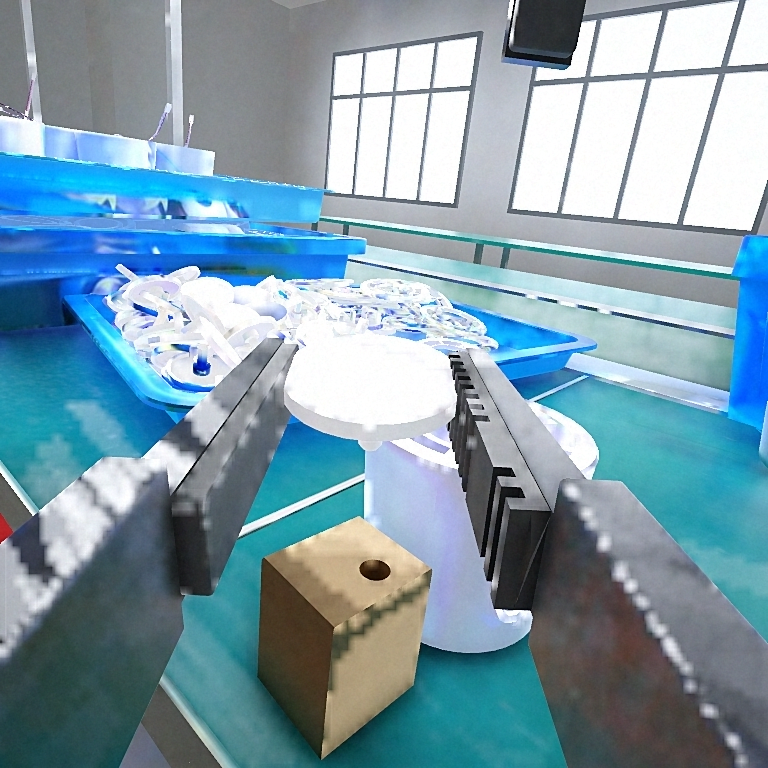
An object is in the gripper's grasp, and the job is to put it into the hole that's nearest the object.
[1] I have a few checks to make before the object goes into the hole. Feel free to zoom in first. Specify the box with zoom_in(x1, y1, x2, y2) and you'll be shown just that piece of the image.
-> zoom_in(190, 270, 510, 590)
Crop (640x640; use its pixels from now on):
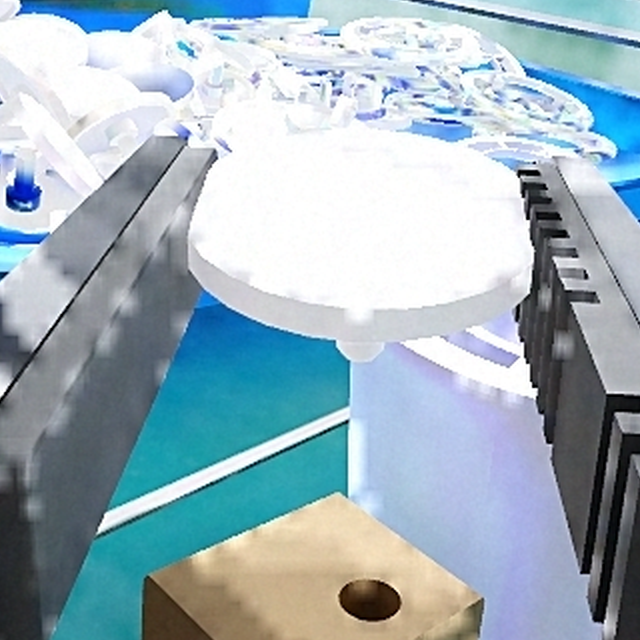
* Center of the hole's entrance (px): (369, 599)
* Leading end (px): (360, 352)
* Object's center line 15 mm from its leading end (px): (366, 216)
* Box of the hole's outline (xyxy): [338, 579, 400, 621]
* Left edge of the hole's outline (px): (338, 595)
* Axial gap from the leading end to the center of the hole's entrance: 27 mm
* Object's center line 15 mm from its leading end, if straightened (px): (376, 205)
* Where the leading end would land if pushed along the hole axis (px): (334, 585)
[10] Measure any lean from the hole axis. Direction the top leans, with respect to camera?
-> Toward the camera.
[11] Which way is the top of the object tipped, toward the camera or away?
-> toward
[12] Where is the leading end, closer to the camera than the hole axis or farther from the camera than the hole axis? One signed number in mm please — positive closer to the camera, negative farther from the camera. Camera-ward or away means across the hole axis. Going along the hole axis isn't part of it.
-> -1
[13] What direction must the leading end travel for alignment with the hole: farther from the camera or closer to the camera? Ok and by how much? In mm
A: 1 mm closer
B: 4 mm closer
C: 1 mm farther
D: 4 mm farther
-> A
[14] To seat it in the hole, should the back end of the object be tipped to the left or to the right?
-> right
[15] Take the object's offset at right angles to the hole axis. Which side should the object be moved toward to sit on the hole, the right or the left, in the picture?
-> right
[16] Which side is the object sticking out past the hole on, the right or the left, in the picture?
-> left
